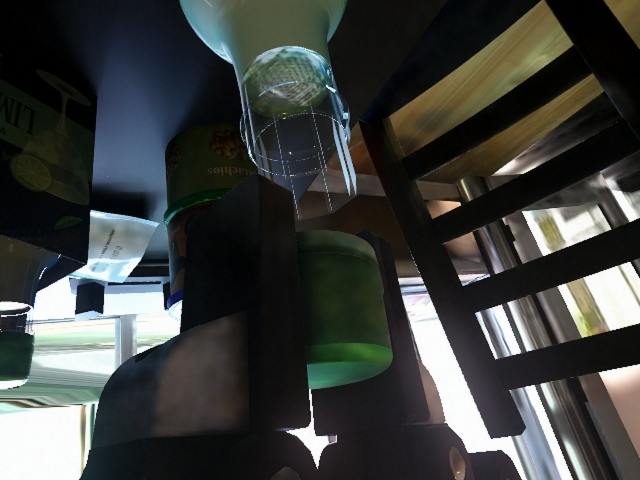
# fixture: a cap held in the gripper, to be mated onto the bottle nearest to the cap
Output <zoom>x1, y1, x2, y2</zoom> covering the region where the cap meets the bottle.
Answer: <zoom>90, 140, 420, 470</zoom>
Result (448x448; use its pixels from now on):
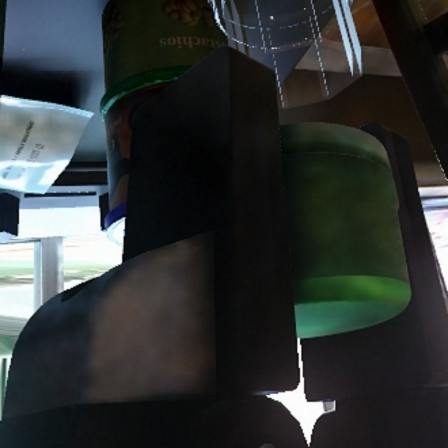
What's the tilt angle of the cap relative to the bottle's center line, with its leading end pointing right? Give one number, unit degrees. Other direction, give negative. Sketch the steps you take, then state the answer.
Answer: Leading end at (296, 169)
20 mm back along its center line: (312, 317)
If it were straight, that would be at (325, 317)
The difference has a component of 12.2 px left
At about 8.14 px/mm, that's 12.2 / 8.14 = 1.5 mm
Its back end leans asin(1.5 / 20) = 4° that way, so its leading end points right
So: 4
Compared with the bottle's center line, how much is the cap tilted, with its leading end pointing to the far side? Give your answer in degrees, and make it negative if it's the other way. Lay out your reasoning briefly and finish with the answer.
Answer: If it were straight, the cap would be seen about 70° from end-on
It's seen about 64° from end-on
Its back end leans 70 - 64 = 6° to the near side, so its leading end points to the far side
So: 6
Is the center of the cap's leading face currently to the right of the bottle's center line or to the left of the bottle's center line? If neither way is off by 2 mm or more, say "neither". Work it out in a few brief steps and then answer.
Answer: Leading end at (296, 169), bottle at (300, 77)
Gap along the axis ≈ 15.5 mm
Pushed straight on, it lands at (277, 74)
Its miss has a component of 22.1 px left
Scale that way ≈ 6.53 px/mm
Offset = 22.1 / 6.53 = 3.4 mm
So: Left
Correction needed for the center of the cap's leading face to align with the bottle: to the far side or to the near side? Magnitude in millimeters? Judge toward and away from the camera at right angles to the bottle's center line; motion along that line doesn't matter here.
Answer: 2.3 mm to the far side
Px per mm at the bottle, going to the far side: 3.2
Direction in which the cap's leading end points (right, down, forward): [-0.11, -0.86, 0.49]
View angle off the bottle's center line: 60°
